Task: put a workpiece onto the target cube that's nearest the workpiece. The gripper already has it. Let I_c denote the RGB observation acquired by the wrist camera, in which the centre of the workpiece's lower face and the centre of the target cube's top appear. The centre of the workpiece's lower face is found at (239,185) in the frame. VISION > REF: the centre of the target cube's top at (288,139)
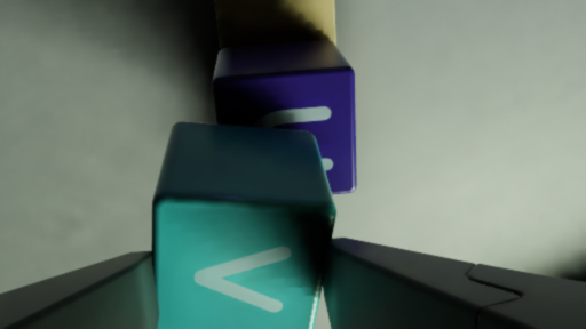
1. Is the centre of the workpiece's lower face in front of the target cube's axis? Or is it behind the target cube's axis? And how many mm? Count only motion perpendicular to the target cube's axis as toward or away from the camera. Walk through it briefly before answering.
Leading end at (239,185), target cube at (288,139)
Gap along the axis ≈ 1.9 mm
Pushed straight on, it lands at (239,181)
Its miss has a component of 38.5 px away from the viewer
Scale that way ≈ 4.27 px/mm
Offset = 38.5 / 4.27 = 9.0 mm
So: Behind, 9.0 mm
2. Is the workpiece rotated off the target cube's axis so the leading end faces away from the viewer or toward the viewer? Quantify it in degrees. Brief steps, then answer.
Leading end at (239,185)
20 mm back along its center line: (240,241)
If it were straight, that would be at (238,234)
The difference has a component of 7.2 px away from the viewer
At about 4.74 px/mm, that's 7.2 / 4.74 = 1.5 mm
Its rear end leans asin(1.5 / 20) = 4° that way, so its leading end points toward the viewer
So: Toward, 4°
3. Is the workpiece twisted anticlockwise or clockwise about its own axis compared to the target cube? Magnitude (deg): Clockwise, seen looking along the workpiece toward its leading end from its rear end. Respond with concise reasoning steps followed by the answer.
Across its leading end, its midline runs from (170,181) to (306,190)
Matched to the target cube, that would run from (171,192) to (307,179)
So it's rolled about 11° clockwise
So: Clockwise, 11°
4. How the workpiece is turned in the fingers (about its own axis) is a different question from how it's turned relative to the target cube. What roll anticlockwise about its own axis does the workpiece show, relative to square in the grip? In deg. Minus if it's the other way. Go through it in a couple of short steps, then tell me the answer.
Across its leading end, its midline runs from (170,181) to (306,190)
Square in the fingers, that would run from (170,189) to (307,182)
So it's rolled about 8° clockwise
So: -8
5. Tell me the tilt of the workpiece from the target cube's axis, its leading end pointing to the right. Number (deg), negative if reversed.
0
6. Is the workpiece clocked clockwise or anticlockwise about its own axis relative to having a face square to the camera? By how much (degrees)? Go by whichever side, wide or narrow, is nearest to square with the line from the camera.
Clockwise, 5°
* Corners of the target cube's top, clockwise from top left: (209,78), (355,66), (358,194), (226,207)
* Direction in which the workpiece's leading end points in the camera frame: [-0.09, -0.47, 0.88]
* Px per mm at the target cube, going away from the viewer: 4.4
